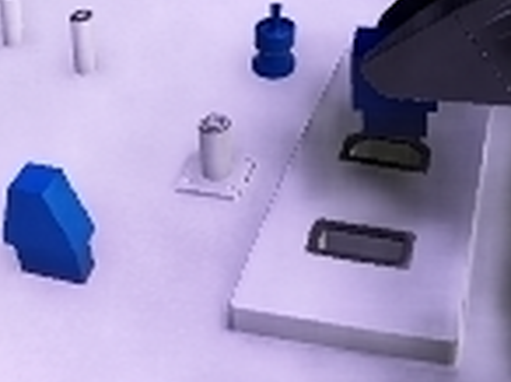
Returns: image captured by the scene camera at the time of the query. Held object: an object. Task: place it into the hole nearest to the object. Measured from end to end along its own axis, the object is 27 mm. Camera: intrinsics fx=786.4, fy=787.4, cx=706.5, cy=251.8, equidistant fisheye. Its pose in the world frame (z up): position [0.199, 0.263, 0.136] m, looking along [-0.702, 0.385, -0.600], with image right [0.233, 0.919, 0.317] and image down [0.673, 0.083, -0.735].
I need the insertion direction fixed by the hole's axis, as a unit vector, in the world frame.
[0.00, 0.00, -1.00]
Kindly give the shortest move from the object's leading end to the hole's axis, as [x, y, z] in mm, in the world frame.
[-1.3, -1.8, 0.0]
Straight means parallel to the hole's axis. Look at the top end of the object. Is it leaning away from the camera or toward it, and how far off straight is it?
Toward the camera, 9 degrees
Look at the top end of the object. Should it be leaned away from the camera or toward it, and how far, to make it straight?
Away from the camera, 9 degrees
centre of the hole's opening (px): (386, 149)
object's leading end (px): (395, 126)
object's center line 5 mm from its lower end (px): (395, 112)
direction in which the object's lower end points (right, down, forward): [-0.28, 0.63, 0.73]
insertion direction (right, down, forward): [-0.32, 0.73, 0.60]
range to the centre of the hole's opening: 21.1 cm
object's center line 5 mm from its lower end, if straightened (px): (397, 110)
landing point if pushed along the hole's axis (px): (392, 153)
